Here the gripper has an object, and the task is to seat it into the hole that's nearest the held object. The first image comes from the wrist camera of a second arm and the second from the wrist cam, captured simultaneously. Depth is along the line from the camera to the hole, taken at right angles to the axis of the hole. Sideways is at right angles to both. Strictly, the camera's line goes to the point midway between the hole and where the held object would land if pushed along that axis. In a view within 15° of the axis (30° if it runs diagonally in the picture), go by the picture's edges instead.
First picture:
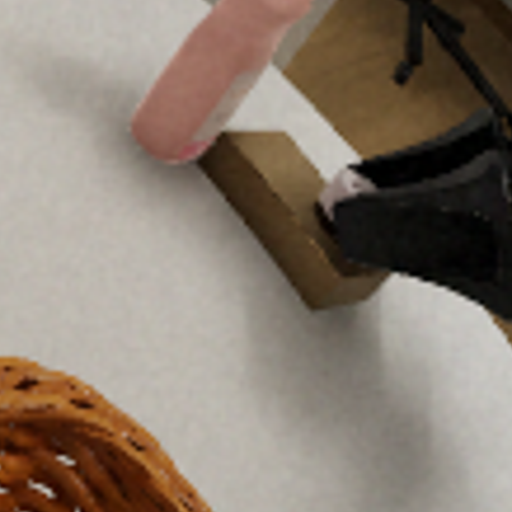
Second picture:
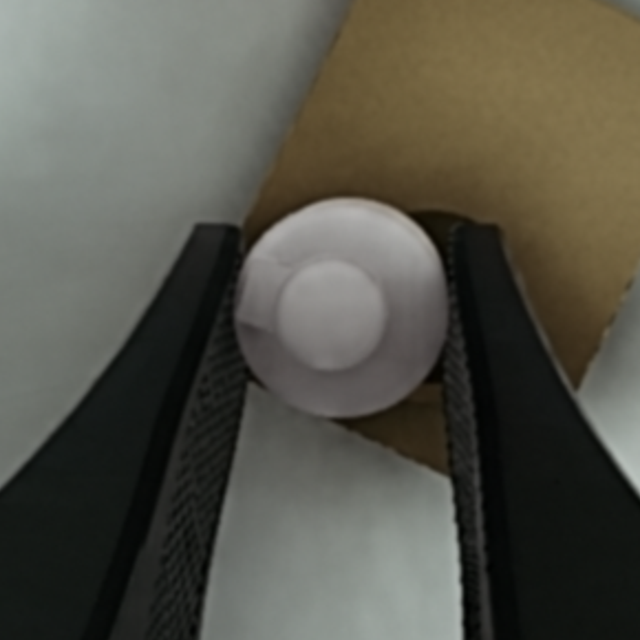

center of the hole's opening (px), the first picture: (338, 229)
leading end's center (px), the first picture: (344, 219)
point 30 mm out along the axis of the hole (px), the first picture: (382, 181)
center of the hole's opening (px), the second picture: (430, 306)
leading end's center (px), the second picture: (349, 295)
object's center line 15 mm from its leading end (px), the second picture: (340, 312)
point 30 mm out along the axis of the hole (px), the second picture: (428, 349)
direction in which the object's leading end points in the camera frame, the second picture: [-0.03, 0.00, 1.00]
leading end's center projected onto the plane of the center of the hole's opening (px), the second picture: (355, 284)
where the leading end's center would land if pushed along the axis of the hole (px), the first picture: (330, 235)
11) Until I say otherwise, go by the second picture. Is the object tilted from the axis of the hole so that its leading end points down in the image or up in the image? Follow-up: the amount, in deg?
down, 0.9°
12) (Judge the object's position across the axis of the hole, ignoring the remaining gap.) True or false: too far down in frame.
False
